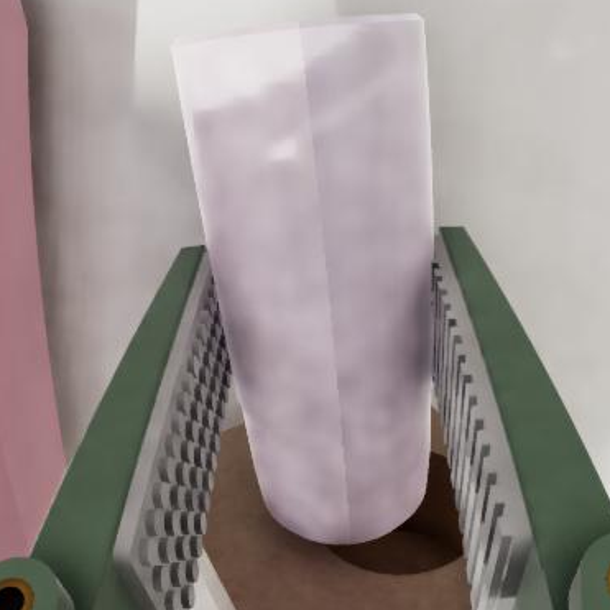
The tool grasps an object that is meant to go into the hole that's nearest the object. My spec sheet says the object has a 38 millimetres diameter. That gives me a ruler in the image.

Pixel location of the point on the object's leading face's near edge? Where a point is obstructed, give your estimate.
(343, 548)
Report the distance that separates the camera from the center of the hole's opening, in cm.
13.9 cm
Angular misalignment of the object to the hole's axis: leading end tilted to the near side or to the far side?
Near side
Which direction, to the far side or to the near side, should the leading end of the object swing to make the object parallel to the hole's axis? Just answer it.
Far side
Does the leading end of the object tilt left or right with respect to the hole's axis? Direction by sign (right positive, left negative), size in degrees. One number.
1.1
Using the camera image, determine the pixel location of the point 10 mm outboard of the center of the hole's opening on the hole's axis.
(399, 471)
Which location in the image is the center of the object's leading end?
(344, 491)
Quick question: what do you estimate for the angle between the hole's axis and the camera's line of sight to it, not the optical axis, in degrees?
43.8 degrees
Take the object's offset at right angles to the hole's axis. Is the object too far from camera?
Yes
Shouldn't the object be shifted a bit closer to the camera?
Yes
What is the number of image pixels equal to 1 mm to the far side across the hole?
3.3
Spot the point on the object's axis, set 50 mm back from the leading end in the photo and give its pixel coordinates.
(325, 282)
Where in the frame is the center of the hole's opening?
(398, 504)
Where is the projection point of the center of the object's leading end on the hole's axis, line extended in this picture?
(398, 499)
